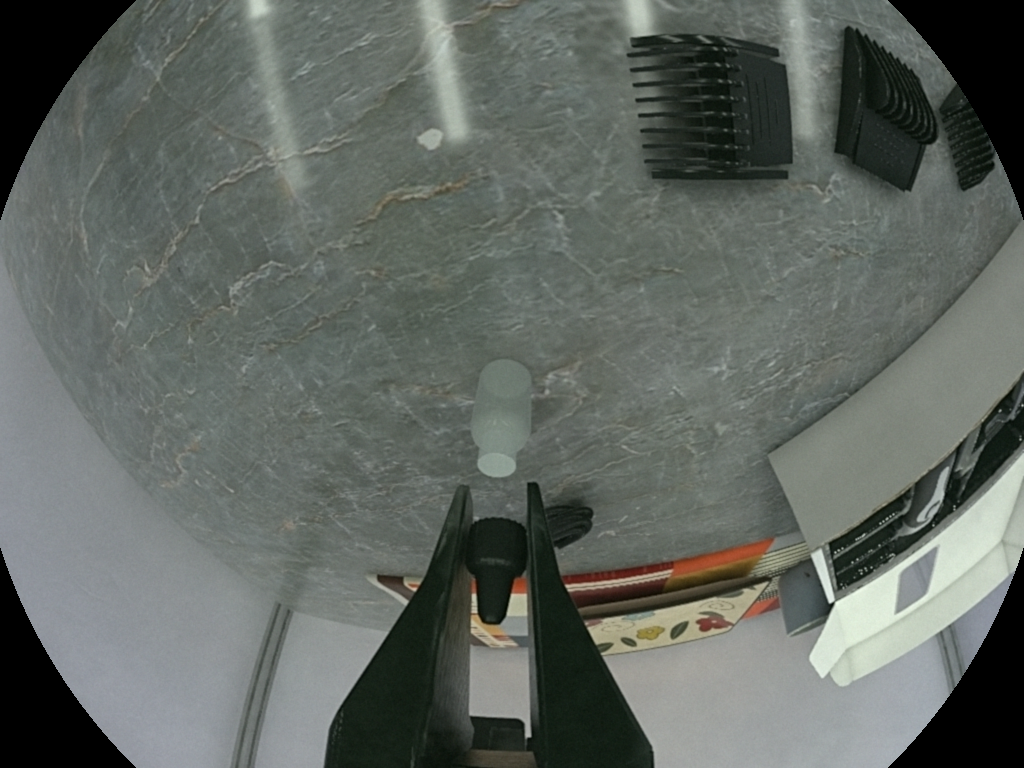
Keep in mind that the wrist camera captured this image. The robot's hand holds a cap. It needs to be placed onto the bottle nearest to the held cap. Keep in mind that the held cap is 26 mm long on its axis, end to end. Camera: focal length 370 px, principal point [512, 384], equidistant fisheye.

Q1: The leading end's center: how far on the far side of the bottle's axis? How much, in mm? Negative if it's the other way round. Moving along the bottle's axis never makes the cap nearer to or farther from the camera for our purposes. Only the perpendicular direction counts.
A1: -0.2
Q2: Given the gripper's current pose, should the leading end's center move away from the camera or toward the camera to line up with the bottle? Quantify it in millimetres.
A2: away, 0.2 mm
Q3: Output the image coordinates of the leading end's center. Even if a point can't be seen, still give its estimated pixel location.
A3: [498, 530]
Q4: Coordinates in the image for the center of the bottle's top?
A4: [496, 465]
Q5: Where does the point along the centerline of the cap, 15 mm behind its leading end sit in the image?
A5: [494, 583]
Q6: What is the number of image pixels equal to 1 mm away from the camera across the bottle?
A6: 2.1
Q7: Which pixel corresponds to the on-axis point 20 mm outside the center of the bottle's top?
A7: [490, 522]
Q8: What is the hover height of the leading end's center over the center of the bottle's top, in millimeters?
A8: 22.5 mm
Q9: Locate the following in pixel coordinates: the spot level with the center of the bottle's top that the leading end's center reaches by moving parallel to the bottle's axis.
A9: [503, 465]
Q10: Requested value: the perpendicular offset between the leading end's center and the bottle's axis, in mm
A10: 2.2 mm
